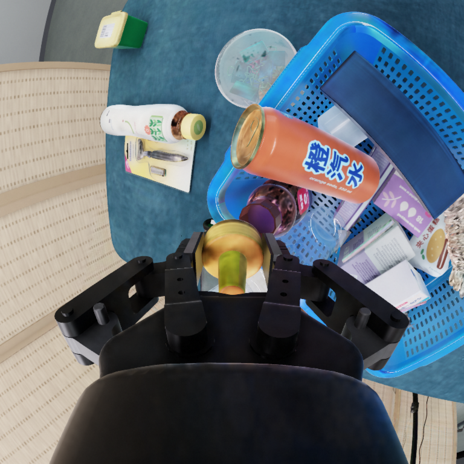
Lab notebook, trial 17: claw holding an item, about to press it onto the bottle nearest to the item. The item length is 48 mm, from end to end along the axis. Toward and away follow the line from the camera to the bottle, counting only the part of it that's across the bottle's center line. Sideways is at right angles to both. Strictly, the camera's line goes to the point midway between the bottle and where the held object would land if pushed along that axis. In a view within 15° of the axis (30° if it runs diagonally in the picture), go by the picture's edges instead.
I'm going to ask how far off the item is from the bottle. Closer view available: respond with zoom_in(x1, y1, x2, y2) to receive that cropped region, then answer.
zoom_in(100, 130, 290, 320)
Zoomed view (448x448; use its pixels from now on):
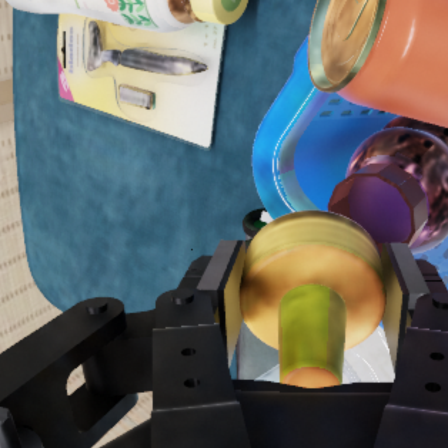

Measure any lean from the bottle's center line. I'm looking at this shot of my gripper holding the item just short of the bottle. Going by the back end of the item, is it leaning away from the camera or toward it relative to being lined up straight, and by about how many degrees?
Toward the camera, 12°

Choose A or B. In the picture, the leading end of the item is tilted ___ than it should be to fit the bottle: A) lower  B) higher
B

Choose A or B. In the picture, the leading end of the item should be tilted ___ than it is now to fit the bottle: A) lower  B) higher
A

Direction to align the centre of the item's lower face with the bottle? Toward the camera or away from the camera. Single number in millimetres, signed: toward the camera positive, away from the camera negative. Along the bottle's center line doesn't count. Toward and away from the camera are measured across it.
+0.4

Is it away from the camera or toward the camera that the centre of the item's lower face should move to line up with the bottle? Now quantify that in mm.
toward, 0.4 mm

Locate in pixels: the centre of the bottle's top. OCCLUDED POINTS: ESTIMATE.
(369, 218)

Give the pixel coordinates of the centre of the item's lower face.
(313, 266)

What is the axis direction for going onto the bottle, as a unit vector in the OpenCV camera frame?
[0.48, -0.36, 0.80]

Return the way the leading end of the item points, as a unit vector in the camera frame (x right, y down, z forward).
[0.01, -0.55, 0.83]

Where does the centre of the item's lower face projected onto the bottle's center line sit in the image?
(313, 264)

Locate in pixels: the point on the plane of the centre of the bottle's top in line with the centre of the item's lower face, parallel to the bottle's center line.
(369, 219)

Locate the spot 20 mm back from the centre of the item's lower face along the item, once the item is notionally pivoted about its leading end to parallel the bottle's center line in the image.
(278, 294)
